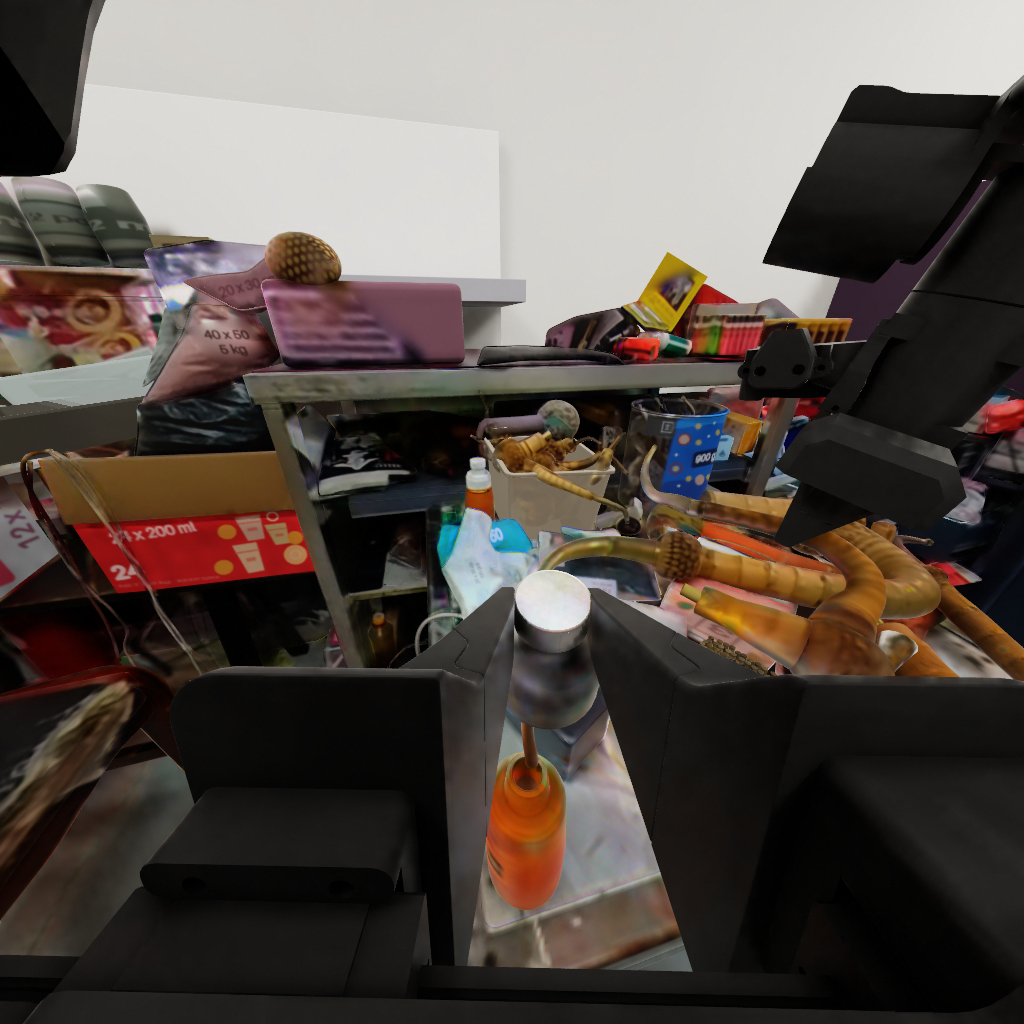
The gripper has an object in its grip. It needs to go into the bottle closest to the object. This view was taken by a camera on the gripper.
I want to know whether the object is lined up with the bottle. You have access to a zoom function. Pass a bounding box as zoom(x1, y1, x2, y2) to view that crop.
zoom(480, 710, 580, 810)
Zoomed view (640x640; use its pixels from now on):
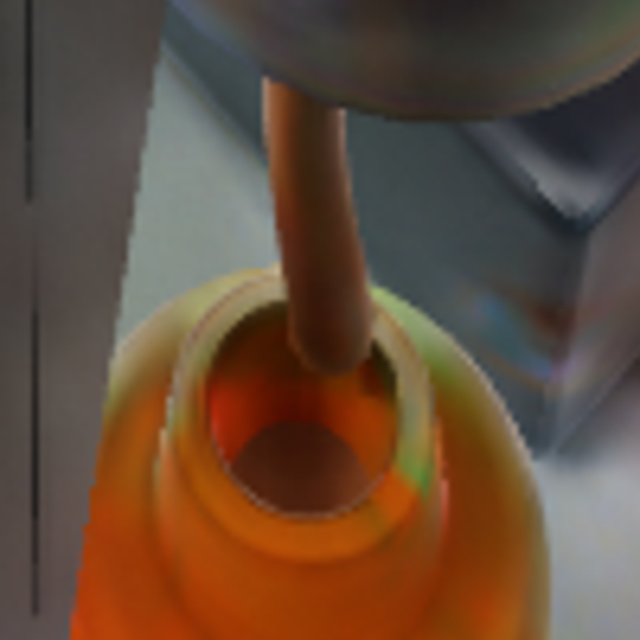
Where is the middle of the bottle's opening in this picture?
(303, 405)
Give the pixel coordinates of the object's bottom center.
(330, 329)
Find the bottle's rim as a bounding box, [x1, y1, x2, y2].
[209, 305, 397, 514]
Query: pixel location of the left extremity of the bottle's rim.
(208, 396)
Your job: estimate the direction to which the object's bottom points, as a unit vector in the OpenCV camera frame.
[0.00, 0.80, 0.60]
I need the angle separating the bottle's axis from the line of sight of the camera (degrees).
26°
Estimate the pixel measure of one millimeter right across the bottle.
12.9
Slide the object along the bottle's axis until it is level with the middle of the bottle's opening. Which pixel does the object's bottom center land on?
(330, 338)
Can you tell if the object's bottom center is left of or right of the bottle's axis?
right
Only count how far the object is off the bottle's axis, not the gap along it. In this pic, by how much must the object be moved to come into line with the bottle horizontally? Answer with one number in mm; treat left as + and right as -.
+1.9 mm
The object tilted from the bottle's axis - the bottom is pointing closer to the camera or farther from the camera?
farther
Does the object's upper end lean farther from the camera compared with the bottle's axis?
no
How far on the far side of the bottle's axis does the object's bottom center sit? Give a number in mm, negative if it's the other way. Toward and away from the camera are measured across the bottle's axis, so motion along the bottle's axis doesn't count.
+5.0
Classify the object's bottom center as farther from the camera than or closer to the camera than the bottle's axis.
farther
